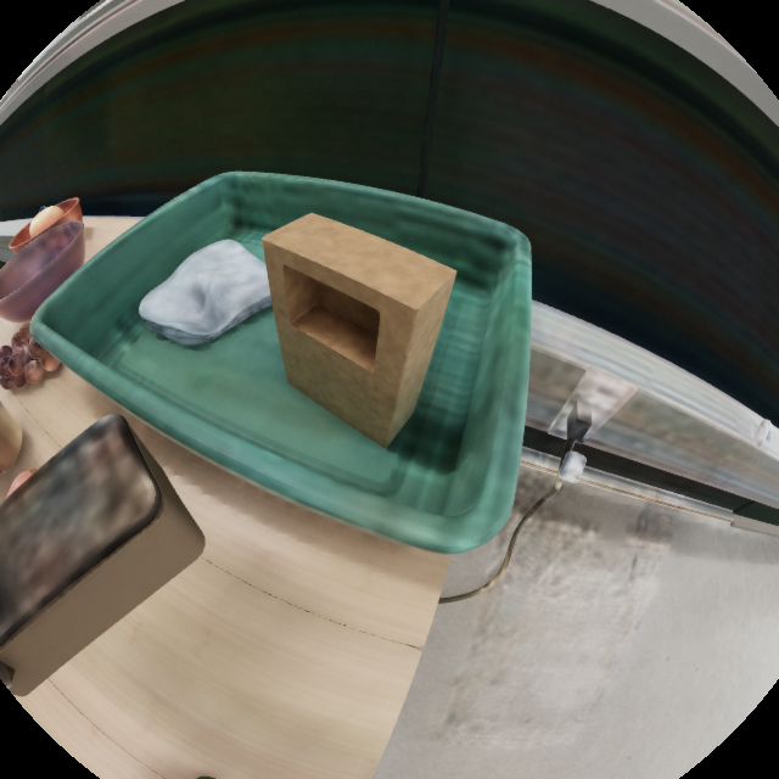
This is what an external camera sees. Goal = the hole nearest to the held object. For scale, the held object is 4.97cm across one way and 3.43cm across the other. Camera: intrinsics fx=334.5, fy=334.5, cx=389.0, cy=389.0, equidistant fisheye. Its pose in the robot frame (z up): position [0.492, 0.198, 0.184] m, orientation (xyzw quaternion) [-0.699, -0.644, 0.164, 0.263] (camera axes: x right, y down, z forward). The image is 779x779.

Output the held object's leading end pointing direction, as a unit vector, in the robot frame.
[-0.67, 0.74, -0.09]
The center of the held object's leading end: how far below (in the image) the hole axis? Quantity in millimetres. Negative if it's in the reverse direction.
0.5
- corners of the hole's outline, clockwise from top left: (282, 263), (380, 311), (373, 373), (290, 323)
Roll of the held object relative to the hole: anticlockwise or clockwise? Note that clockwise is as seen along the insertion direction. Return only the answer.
anticlockwise
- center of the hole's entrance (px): (327, 318)
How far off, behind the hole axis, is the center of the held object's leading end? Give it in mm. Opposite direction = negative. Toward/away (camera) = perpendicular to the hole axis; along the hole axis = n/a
0.4
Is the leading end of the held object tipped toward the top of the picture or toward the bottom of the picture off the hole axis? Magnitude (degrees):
9° down
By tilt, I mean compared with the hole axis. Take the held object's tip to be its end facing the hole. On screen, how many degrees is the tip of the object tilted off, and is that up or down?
9°, down
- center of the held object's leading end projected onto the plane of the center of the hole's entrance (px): (328, 319)
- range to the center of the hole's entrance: 14.7 cm
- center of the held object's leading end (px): (160, 475)
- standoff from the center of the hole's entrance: 92.2 mm
